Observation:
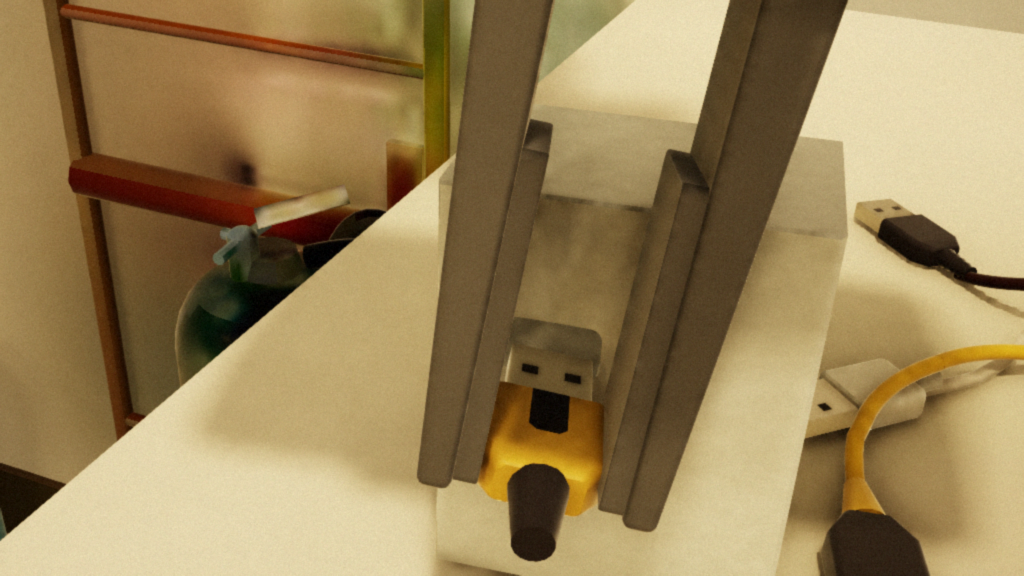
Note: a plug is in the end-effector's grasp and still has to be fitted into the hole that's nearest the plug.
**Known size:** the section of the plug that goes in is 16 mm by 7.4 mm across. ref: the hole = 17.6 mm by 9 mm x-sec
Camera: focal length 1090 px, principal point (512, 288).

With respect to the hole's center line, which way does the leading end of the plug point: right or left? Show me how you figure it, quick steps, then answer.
Leading end at (549, 363)
30 mm back along its center line: (537, 494)
If it were straight, that would be at (498, 493)
The difference has a component of 36.3 px right
At about 8.24 px/mm, that's 36.3 / 8.24 = 4.4 mm
Its rear end leans asin(4.4 / 30) = 8° that way, so its leading end points left
Answer: left

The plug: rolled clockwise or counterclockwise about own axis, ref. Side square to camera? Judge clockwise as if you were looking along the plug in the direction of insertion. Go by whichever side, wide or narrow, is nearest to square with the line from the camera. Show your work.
Across its leading end, its midline runs from (509, 354) to (589, 372)
Square to the camera, that would run from (508, 359) to (591, 367)
So it's rolled about 9° clockwise
Answer: clockwise

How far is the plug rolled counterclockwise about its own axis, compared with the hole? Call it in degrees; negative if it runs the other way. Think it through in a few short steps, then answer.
Across its leading end, its midline runs from (509, 354) to (589, 372)
Matched to the hole, that would run from (508, 360) to (591, 366)
So it's rolled about 10° clockwise
Answer: -10

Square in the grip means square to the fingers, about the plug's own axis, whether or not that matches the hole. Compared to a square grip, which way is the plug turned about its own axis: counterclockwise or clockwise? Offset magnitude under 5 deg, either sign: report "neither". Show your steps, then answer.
Across its leading end, its midline runs from (509, 354) to (589, 372)
Square in the fingers, that would run from (509, 355) to (590, 372)
So it's rolled about 1° clockwise
Answer: neither

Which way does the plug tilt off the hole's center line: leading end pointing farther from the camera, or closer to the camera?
farther

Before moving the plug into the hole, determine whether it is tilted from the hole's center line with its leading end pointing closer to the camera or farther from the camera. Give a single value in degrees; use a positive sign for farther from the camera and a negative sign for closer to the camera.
+4

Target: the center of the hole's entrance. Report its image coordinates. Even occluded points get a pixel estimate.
(541, 347)

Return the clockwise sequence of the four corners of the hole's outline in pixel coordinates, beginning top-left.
(485, 311), (603, 330), (598, 382), (483, 362)

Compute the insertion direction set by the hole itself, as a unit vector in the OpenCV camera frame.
[0.24, -0.47, 0.85]

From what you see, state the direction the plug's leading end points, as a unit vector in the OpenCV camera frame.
[0.08, -0.47, 0.88]

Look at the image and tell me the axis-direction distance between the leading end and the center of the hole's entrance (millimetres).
2.9 mm

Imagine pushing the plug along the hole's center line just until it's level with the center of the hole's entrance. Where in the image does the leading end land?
(554, 353)

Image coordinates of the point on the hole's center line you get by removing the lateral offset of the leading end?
(537, 357)
